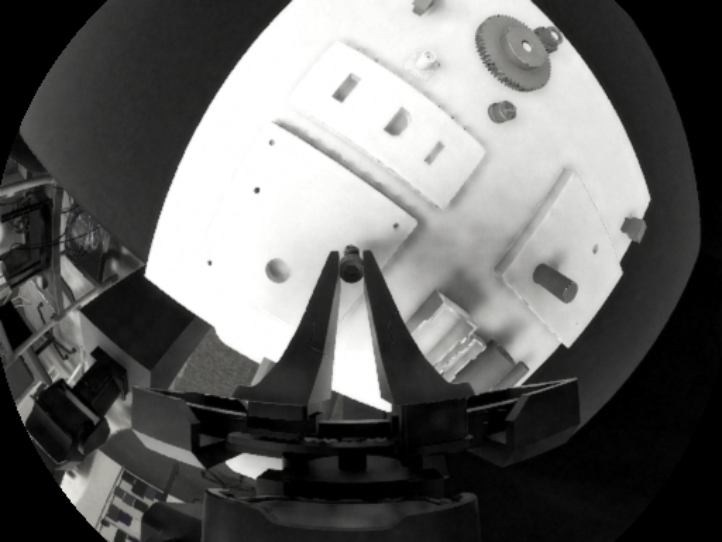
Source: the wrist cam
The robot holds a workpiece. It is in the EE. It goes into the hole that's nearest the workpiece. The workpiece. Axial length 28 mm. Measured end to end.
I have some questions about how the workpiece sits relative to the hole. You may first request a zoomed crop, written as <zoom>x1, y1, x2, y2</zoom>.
<zoom>280, 170, 430, 320</zoom>
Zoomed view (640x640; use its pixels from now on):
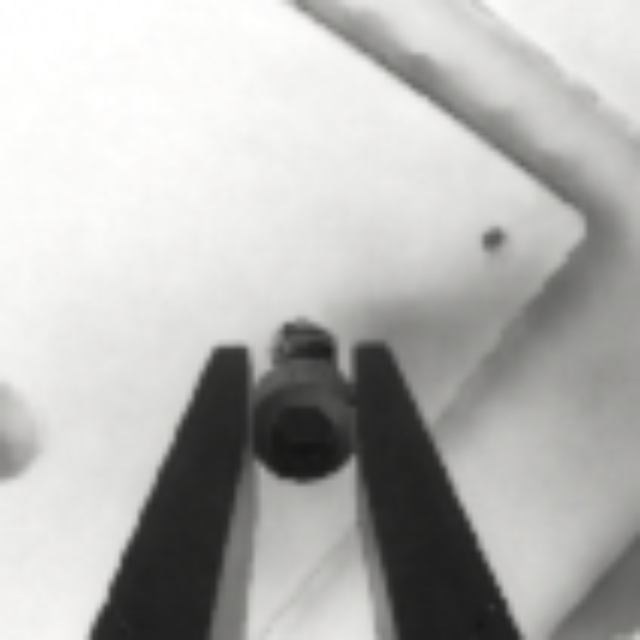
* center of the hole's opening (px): [300, 349]
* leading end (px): [306, 349]
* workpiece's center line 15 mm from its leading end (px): [305, 390]
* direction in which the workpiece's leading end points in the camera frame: [-0.02, -0.41, 0.91]
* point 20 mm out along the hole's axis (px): [302, 396]

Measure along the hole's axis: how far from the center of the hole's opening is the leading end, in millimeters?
Can't tell exactly at this size: roughly 0 to 11 mm. A closer look would settle it.
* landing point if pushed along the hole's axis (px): [305, 332]

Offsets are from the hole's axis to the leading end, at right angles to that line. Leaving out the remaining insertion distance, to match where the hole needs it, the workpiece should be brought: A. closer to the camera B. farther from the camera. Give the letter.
B

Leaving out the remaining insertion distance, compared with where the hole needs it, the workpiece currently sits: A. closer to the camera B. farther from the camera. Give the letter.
A

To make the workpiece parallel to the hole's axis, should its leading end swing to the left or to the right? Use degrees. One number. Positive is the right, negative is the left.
-2

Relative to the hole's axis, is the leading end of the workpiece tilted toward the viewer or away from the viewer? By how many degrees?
2 degrees toward

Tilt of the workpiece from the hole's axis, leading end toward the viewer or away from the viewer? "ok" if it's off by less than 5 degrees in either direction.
ok
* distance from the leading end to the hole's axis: 2.6 mm
